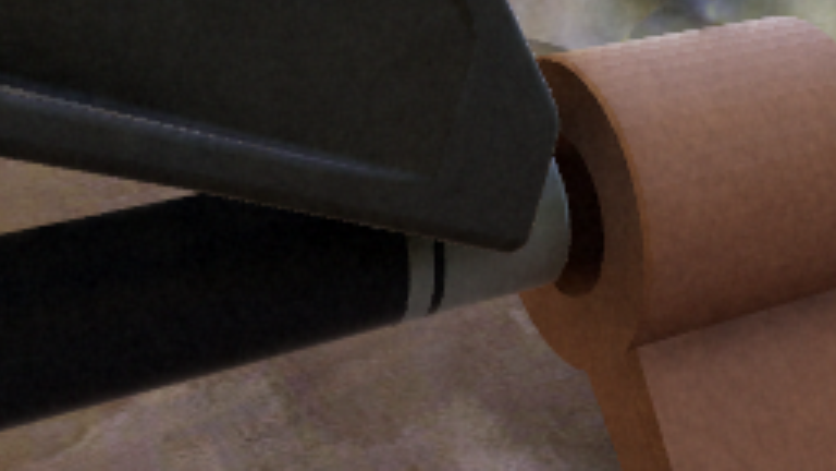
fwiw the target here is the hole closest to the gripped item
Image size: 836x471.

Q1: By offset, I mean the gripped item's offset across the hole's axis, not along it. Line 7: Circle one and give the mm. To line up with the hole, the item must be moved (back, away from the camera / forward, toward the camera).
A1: Back, away from the camera, 2.3 mm
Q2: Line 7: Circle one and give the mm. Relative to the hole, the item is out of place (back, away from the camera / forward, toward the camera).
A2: Forward, toward the camera, 2.3 mm
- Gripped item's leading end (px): (545, 202)
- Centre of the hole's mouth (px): (561, 214)
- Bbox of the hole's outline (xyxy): [522, 130, 604, 298]
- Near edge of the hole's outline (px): (600, 205)
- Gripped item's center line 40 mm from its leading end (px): (84, 312)
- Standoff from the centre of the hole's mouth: 2.4 mm
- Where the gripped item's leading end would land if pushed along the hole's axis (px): (569, 196)
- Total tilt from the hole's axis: 1°
